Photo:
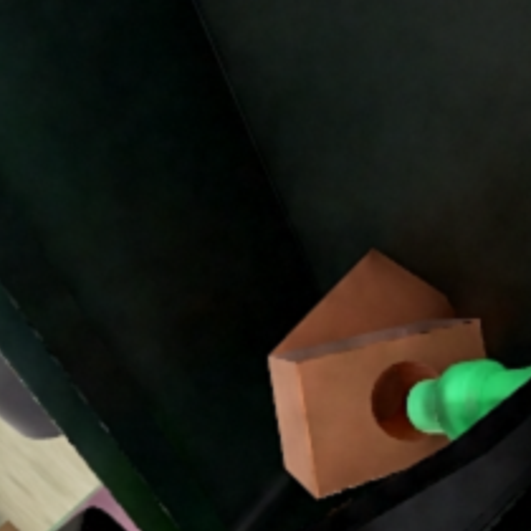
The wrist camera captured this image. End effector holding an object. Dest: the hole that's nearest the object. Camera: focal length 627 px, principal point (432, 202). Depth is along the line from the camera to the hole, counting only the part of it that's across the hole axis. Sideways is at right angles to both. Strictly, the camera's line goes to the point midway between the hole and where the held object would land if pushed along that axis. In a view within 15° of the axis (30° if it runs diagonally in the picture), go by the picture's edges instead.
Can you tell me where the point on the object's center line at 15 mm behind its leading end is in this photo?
(474, 404)
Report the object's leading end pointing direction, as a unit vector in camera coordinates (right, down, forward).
[-0.70, 0.25, 0.67]
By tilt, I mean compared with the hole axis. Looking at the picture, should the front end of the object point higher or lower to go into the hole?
higher
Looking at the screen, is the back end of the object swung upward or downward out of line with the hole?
upward
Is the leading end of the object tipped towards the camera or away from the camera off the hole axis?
Towards
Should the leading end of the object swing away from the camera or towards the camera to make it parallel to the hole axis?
Away
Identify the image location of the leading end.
(425, 406)
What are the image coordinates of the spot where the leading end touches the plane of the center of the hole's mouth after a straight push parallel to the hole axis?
(407, 401)
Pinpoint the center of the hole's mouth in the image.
(410, 400)
